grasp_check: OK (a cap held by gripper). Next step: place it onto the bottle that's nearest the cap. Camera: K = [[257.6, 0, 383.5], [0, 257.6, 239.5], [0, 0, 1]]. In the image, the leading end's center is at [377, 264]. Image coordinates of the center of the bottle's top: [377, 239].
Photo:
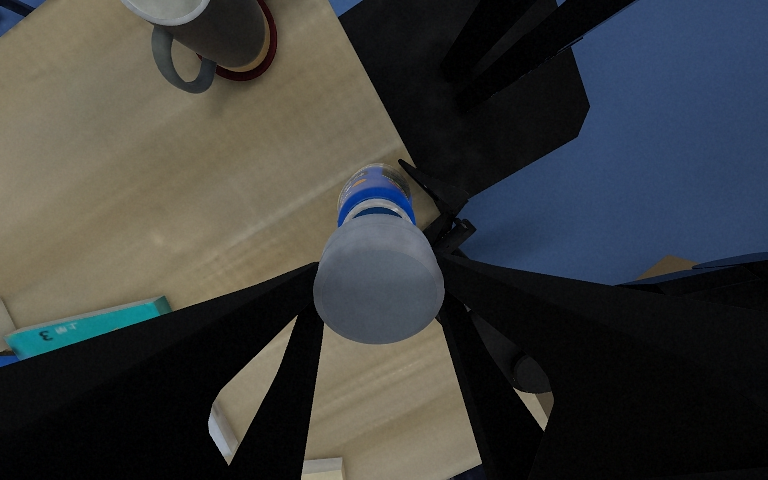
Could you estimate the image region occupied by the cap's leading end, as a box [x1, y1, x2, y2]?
[321, 213, 432, 307]
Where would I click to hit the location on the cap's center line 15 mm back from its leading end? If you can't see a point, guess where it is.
[379, 289]
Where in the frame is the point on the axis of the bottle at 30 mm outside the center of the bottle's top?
[379, 261]
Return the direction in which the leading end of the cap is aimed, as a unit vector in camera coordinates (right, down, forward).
[-0.05, -0.45, 0.89]
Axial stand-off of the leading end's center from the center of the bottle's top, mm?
Can't tell exactly when looking along the axis: roughly 22 to 35 mm. A look from the side would help.
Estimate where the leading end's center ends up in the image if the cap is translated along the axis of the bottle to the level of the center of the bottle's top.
[376, 246]
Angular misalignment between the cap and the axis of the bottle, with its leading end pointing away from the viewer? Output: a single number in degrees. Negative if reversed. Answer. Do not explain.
-12
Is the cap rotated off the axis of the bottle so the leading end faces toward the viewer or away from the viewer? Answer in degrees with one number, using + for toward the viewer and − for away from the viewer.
12
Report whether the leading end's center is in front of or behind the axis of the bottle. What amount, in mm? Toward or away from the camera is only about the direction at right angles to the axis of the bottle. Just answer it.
3 mm behind
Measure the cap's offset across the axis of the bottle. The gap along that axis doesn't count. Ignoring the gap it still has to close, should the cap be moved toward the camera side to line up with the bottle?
Yes
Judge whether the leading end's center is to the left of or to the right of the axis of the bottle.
left
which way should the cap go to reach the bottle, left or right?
right
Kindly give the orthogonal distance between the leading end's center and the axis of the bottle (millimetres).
3
